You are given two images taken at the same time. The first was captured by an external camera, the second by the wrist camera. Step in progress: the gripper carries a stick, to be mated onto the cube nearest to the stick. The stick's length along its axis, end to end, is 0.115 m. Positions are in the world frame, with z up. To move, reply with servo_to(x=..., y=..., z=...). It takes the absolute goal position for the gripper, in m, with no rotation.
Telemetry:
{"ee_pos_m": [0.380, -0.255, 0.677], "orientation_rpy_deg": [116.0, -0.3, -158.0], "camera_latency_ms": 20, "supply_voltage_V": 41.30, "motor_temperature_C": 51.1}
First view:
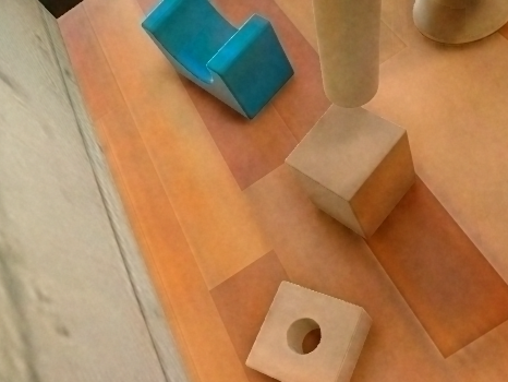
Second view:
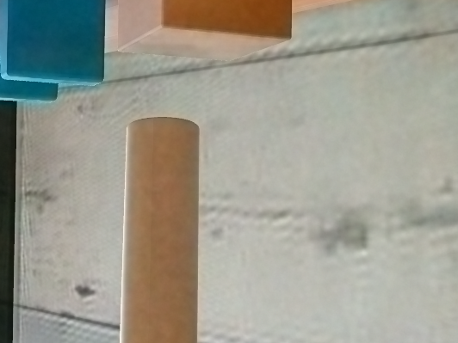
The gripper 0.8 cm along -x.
servo_to(x=0.372, y=-0.255, z=0.677)
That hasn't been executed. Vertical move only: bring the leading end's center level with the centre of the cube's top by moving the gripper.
servo_to(x=0.380, y=-0.255, z=0.659)
